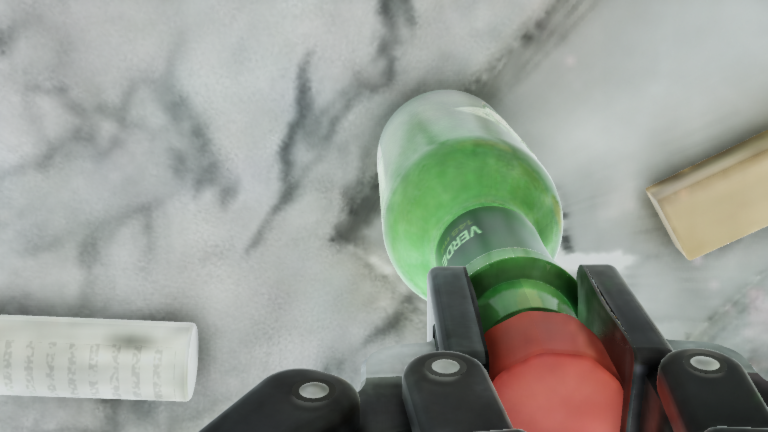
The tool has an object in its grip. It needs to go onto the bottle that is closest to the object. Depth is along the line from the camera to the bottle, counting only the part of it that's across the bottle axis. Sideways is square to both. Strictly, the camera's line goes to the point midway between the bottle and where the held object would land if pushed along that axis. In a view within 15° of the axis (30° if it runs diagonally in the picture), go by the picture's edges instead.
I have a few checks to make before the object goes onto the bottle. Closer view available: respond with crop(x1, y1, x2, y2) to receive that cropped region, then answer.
crop(370, 212, 590, 432)
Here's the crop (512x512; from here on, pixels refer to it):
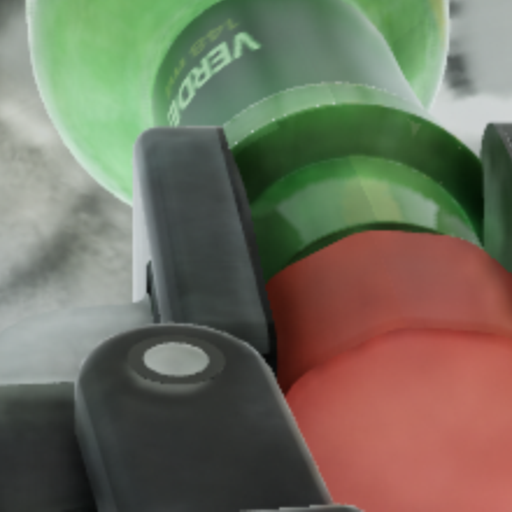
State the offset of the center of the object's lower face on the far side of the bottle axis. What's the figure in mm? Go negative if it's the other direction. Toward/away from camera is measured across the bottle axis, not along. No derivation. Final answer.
0.2
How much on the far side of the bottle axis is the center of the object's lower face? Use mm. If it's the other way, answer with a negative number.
0.2
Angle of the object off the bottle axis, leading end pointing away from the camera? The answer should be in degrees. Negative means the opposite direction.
-3
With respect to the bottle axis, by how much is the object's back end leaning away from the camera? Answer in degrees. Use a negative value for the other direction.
3
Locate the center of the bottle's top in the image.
(379, 349)
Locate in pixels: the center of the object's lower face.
(387, 373)
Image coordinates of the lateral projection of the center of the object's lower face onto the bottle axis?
(387, 369)
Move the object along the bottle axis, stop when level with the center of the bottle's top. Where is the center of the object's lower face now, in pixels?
(378, 352)
